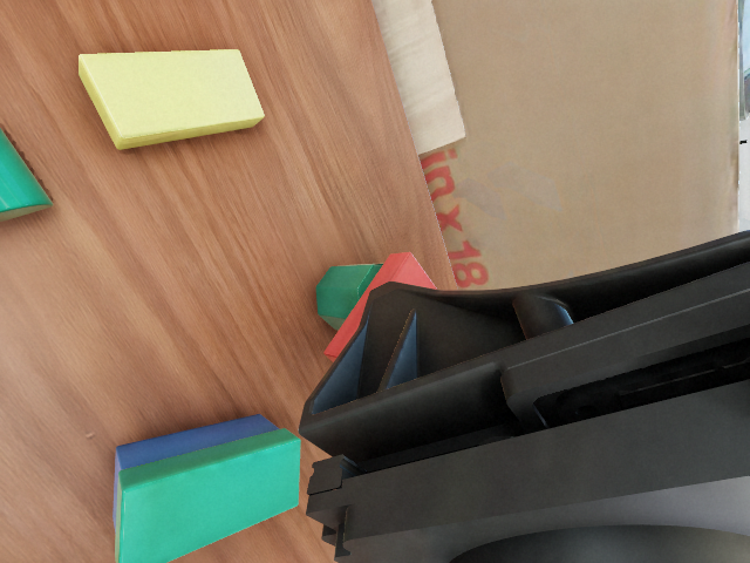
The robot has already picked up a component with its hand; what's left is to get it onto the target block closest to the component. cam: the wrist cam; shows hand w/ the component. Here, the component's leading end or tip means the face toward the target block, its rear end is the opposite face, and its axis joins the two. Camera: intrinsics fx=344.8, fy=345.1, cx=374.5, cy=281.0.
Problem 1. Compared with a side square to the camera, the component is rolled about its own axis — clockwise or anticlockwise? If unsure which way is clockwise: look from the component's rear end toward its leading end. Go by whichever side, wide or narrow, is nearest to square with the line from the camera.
clockwise
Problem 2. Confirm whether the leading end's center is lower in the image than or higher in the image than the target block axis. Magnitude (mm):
lower, 9.6 mm
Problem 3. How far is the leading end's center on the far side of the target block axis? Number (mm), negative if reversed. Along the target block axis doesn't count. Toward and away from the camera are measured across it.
-10.4
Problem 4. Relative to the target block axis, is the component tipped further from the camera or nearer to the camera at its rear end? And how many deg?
further, 0.5°
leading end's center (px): (375, 317)
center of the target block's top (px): (387, 299)
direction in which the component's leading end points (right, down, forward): [-0.66, 0.00, 0.75]
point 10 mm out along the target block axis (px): (400, 300)
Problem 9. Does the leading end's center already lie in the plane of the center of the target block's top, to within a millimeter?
no
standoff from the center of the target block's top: 4.5 mm
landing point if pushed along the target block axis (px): (369, 317)
